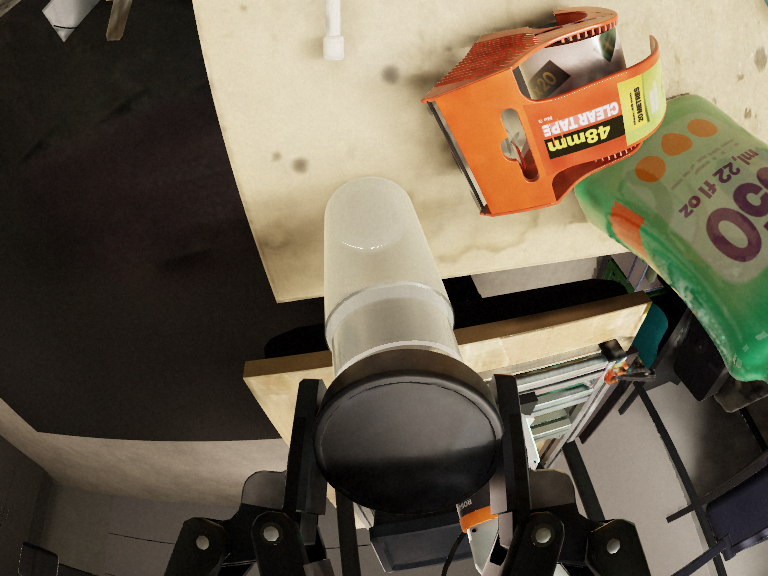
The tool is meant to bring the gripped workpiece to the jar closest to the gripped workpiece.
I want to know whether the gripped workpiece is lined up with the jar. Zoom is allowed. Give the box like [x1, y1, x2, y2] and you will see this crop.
[330, 250, 590, 510]
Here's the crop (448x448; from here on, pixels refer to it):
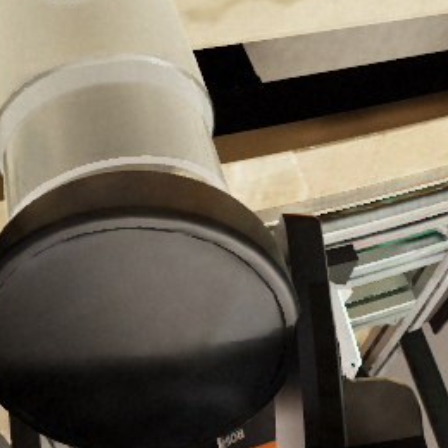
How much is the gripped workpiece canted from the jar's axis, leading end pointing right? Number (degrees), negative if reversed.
7
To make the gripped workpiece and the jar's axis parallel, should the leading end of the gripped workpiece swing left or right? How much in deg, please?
left, 7°
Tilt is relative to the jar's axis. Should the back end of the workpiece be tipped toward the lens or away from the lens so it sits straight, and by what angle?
Away from the lens, 27°
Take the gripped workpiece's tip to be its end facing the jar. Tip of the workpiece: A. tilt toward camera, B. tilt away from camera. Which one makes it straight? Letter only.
A
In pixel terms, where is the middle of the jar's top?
[121, 229]
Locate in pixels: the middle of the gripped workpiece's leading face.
[134, 307]
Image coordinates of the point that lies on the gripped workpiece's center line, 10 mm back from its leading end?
[134, 346]
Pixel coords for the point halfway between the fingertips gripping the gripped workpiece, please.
[135, 227]
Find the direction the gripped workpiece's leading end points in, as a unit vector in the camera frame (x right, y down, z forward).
[0.06, -0.27, 0.96]
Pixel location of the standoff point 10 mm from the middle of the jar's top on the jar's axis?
[130, 277]
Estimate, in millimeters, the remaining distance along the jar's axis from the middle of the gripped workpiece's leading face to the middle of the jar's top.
16 mm
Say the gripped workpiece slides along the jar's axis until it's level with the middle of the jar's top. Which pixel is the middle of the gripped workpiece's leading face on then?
[120, 227]
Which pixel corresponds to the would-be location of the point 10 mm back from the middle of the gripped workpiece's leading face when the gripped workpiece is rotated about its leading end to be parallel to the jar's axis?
[145, 361]
